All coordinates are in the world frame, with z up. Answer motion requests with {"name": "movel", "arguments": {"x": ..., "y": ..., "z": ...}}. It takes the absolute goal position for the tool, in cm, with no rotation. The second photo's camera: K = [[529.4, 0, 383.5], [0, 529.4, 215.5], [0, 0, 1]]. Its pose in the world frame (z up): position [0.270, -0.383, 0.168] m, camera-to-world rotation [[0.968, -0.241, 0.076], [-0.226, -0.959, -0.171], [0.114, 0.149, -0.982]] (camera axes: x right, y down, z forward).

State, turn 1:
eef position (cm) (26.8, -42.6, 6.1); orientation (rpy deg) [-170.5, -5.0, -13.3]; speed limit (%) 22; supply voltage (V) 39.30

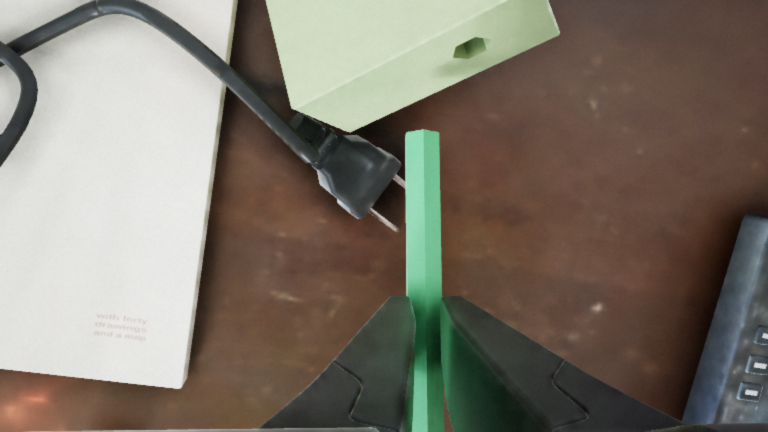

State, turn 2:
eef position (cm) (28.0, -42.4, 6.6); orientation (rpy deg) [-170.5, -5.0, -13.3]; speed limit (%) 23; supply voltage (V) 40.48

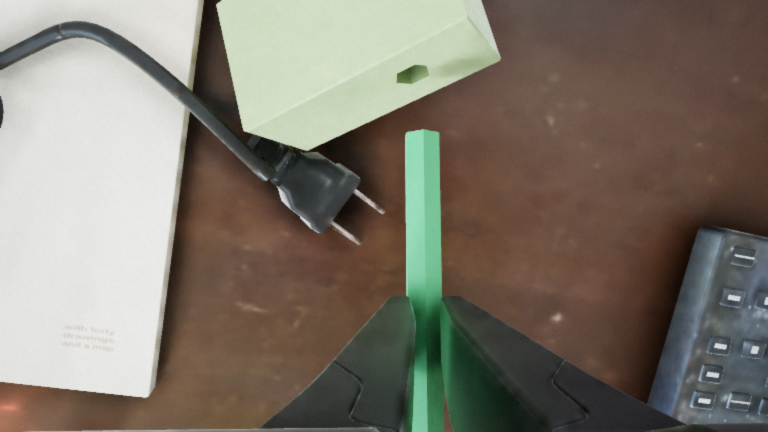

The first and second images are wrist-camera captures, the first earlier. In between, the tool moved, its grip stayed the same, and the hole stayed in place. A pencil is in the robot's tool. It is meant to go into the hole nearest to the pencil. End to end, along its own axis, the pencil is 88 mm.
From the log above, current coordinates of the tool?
(28.0, -42.4, 6.6)
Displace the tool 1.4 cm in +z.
{"name": "movel", "arguments": {"x": 28.0, "y": -42.4, "z": 8.0}}
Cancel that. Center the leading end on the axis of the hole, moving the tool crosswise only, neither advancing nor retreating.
{"name": "movel", "arguments": {"x": 28.2, "y": -42.4, "z": 6.6}}
